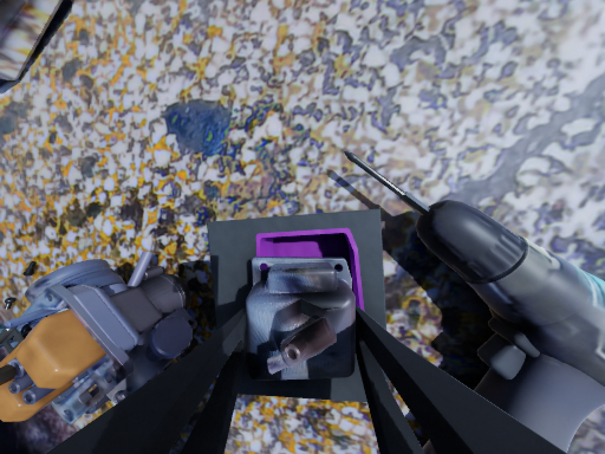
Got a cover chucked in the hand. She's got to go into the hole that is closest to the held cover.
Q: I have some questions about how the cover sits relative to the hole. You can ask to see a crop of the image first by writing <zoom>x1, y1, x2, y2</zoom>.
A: <zoom>150, 180, 420, 450</zoom>
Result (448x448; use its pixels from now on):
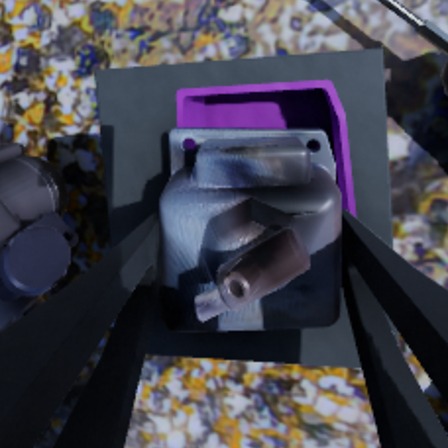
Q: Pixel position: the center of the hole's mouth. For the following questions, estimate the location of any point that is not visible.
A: x=265, y=182
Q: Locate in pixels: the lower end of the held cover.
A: x=253, y=220
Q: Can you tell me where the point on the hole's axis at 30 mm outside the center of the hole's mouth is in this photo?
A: x=254, y=225
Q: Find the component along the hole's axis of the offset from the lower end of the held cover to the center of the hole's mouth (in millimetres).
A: 6 mm
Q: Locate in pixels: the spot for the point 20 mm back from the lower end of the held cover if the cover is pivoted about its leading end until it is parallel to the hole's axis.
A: x=244, y=255
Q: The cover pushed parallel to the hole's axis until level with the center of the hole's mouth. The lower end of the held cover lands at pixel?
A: x=255, y=212
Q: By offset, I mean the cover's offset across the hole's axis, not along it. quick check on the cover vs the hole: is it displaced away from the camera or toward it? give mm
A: away from the camera, 12 mm
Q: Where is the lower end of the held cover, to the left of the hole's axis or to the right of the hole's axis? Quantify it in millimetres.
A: left, 1 mm
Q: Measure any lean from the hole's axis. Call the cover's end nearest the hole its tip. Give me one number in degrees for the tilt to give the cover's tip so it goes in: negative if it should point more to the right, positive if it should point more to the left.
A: -8°
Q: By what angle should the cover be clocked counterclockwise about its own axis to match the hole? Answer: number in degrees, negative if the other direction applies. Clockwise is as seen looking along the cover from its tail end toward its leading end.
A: +5
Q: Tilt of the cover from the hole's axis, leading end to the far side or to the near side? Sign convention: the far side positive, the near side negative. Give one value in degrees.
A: +2
